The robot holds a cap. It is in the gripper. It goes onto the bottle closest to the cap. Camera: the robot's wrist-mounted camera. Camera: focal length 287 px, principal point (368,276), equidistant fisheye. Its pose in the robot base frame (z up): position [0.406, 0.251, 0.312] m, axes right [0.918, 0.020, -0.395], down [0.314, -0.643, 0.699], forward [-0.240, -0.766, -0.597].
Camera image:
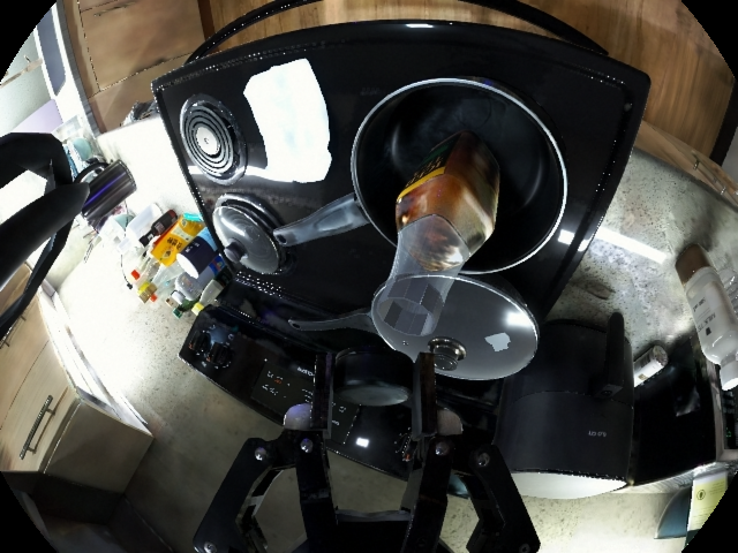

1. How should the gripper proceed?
Swing the cap's back end 20° to the left and 4° away from the viewer, pivoting on its leading end. Move the cap 5.6 mm to the right and 6.7 mm toward the viewer. Then push it straight on.
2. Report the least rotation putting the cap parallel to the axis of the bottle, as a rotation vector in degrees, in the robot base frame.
[2, -20, 0]
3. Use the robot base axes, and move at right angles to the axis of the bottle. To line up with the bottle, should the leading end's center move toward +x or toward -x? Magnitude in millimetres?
+x, 6.3 mm
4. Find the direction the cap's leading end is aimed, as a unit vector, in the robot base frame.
[-0.34, -0.03, -0.94]
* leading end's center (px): (374,361)
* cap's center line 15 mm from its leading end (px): (373,388)
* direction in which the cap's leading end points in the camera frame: [0.05, -0.75, 0.66]
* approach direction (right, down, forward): [0.40, -0.70, 0.60]
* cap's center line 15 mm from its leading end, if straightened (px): (363,386)
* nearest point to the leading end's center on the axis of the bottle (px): (387,360)
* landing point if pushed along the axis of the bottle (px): (393,319)
